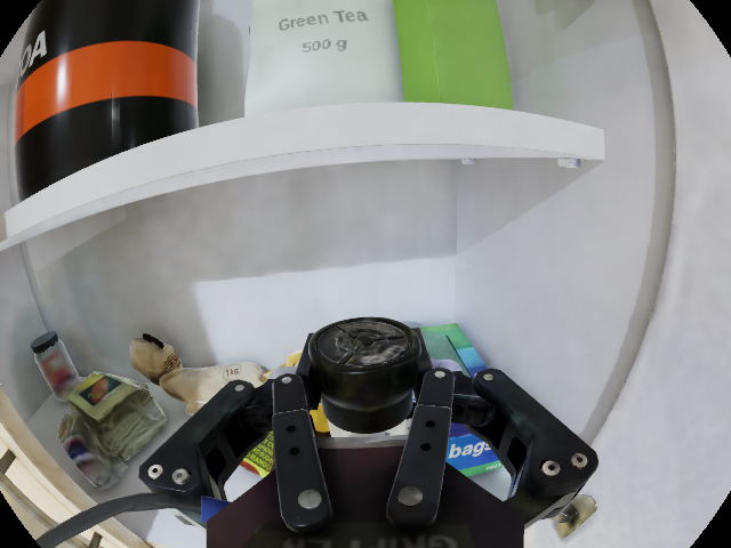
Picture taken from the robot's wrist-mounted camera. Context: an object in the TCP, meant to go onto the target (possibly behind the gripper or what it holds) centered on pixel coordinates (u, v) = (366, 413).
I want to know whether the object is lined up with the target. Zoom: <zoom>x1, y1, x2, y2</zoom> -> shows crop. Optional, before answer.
<zoom>270, 310, 440, 480</zoom>
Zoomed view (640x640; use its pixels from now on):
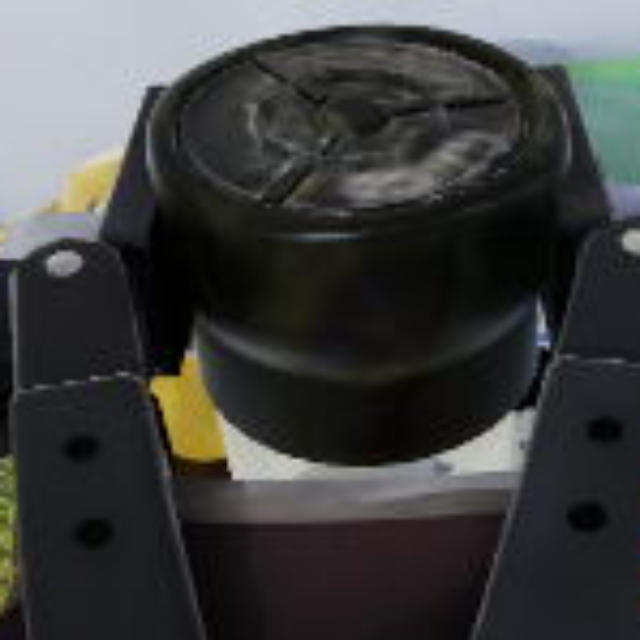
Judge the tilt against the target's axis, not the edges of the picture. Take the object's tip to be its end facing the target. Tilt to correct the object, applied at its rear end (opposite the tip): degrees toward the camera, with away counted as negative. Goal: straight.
4°
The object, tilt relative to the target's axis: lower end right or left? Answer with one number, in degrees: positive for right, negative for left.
-1
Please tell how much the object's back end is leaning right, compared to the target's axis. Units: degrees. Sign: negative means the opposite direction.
+1
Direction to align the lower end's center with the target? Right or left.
left
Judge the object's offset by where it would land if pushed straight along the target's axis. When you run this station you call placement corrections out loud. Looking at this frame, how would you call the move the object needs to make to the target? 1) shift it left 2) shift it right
1
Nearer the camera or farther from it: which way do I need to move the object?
Nearer the camera.
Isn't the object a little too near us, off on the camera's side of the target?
No
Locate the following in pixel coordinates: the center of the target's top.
(362, 391)
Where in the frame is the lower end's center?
(368, 350)
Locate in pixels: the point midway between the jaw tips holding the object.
(360, 132)
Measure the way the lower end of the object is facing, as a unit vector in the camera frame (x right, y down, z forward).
[0.06, 0.96, 0.29]
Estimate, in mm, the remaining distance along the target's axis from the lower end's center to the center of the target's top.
4.3 mm
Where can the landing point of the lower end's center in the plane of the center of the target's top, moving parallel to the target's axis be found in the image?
(370, 371)
